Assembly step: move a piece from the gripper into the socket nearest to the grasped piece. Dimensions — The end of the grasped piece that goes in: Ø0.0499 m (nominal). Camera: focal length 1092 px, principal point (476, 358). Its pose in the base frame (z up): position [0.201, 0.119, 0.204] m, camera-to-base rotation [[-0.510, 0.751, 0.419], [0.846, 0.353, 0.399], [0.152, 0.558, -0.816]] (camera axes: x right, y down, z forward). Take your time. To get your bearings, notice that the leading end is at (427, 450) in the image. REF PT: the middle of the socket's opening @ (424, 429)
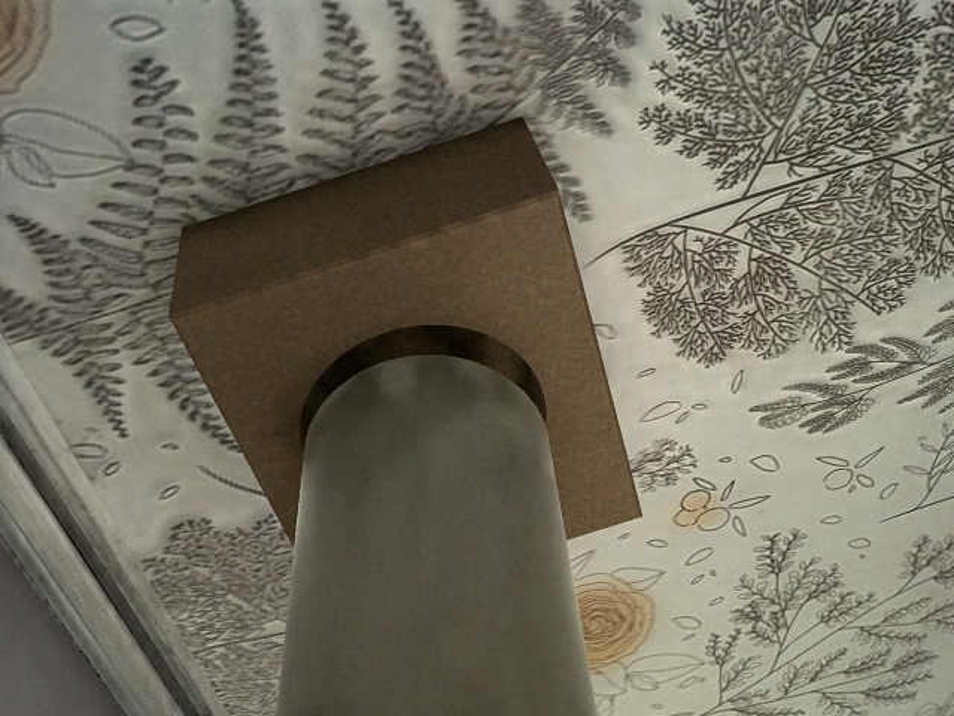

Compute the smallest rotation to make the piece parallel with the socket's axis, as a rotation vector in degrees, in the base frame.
[-4, -3, 0]
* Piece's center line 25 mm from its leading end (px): (430, 535)
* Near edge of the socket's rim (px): (405, 327)
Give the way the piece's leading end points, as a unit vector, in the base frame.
[-0.06, 0.07, -1.00]
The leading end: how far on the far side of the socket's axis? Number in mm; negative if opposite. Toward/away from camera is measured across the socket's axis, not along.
-0.6
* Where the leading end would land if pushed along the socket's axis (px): (423, 428)
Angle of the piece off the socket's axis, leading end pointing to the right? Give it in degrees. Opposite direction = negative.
5
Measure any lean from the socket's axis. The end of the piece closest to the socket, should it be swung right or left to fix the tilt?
It should be swung left.
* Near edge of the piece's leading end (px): (409, 352)
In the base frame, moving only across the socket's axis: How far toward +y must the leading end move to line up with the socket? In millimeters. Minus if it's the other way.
0.5
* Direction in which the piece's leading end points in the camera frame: [-0.06, -0.57, 0.82]
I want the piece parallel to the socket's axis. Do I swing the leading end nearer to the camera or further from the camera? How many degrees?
0 degrees
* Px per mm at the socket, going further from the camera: 3.7
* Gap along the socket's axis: 7.5 mm
